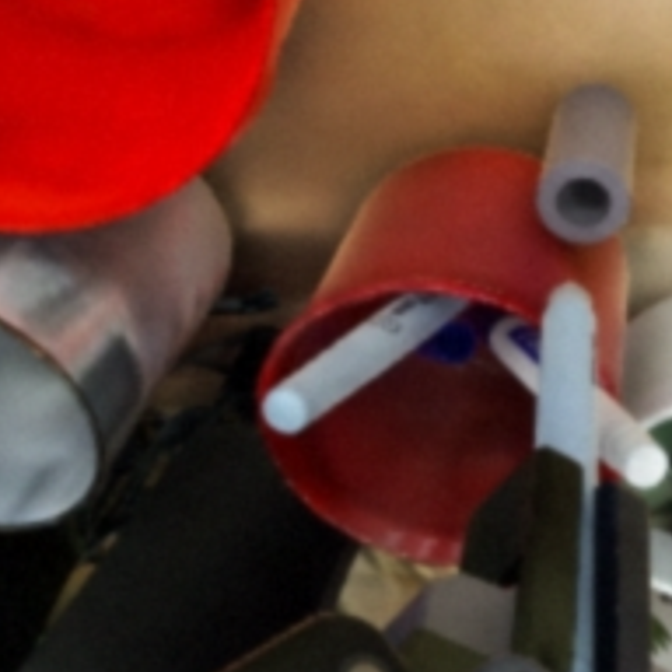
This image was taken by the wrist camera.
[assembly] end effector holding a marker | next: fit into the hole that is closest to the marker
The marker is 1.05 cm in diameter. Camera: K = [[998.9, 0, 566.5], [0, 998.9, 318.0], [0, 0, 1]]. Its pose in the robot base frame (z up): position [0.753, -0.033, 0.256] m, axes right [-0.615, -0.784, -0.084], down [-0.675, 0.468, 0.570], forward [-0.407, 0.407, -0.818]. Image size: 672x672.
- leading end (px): [569, 283]
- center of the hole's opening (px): [583, 202]
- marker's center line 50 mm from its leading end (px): [566, 435]
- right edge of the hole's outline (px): [610, 207]
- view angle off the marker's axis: 30 degrees
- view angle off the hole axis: 28 degrees
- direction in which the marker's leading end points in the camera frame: [0.01, -0.53, 0.85]
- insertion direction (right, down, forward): [0.08, -0.57, 0.82]
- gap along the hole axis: 35.1 mm
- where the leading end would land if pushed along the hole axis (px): [582, 203]
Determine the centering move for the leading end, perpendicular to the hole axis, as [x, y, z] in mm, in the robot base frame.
[-0.1, -0.3, 0.0]
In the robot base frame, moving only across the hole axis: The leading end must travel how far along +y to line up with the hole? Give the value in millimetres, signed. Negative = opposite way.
-0.3
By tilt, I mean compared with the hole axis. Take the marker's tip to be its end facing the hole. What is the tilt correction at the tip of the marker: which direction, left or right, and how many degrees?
Right, 4°
